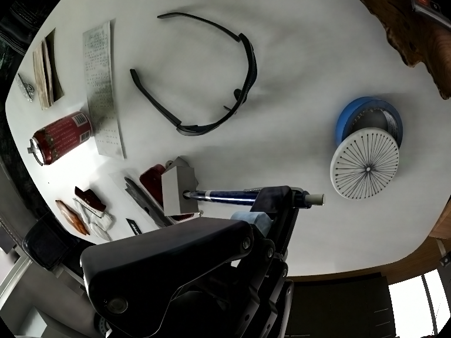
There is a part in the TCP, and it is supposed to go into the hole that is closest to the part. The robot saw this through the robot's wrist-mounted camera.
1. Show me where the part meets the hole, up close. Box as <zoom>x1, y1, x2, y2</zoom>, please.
<zoom>120, 150, 220, 250</zoom>
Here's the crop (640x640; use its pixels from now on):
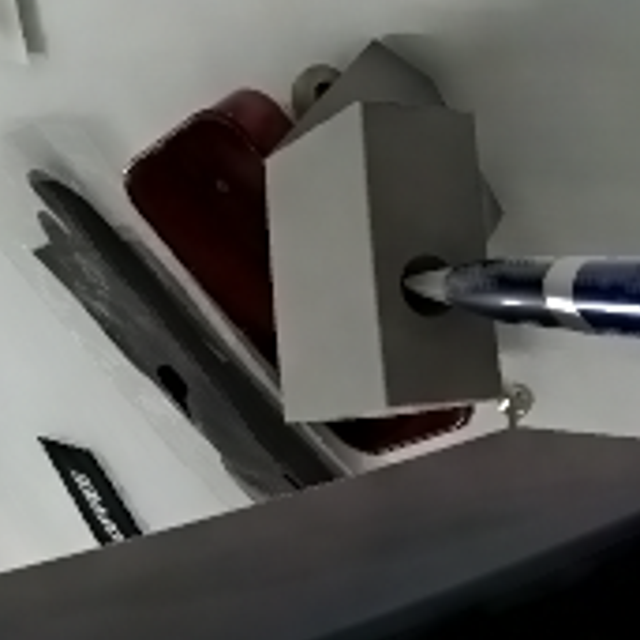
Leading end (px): (408,283)
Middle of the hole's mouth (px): (429,285)
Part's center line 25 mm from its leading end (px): (490,288)
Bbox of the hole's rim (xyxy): [401, 254, 456, 317]
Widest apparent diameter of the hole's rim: 65 px
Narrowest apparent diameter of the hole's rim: 54 px
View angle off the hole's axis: 31°
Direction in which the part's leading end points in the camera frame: [-0.69, 0.07, 0.72]
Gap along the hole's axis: 2.2 mm
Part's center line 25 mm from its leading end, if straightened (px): (485,257)
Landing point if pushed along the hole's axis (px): (402,285)
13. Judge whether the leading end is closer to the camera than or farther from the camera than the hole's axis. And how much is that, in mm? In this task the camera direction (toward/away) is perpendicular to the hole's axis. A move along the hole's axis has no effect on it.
5.2 mm closer
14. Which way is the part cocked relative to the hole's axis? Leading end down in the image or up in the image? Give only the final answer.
Up
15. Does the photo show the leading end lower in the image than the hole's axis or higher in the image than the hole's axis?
Higher
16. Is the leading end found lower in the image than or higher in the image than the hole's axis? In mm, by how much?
1.6 mm higher
